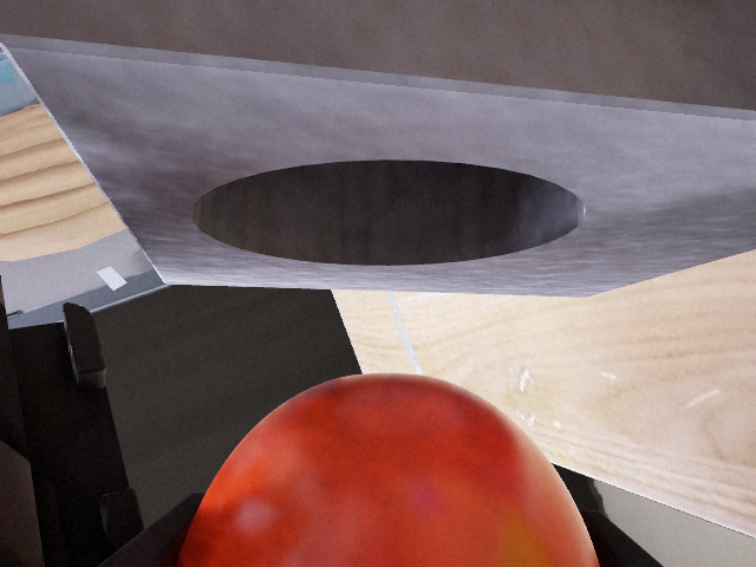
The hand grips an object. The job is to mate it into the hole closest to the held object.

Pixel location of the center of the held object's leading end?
(387, 372)
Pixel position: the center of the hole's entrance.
(386, 228)
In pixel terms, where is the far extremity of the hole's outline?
(387, 265)
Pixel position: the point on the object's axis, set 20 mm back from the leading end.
(387, 514)
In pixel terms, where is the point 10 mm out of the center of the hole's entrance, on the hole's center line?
(387, 286)
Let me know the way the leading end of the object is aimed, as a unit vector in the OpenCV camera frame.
[0.00, -0.98, 0.17]
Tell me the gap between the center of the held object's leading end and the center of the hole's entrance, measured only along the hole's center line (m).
0.0243 m
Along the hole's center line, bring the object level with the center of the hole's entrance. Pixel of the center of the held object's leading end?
(386, 213)
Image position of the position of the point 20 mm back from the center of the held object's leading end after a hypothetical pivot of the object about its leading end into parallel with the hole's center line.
(387, 513)
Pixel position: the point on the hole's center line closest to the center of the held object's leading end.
(387, 374)
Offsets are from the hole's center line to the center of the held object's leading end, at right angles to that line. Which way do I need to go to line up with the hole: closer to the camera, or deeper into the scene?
Deeper into the scene.
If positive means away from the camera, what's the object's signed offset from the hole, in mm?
-8.8 mm
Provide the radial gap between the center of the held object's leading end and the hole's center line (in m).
0.0088 m
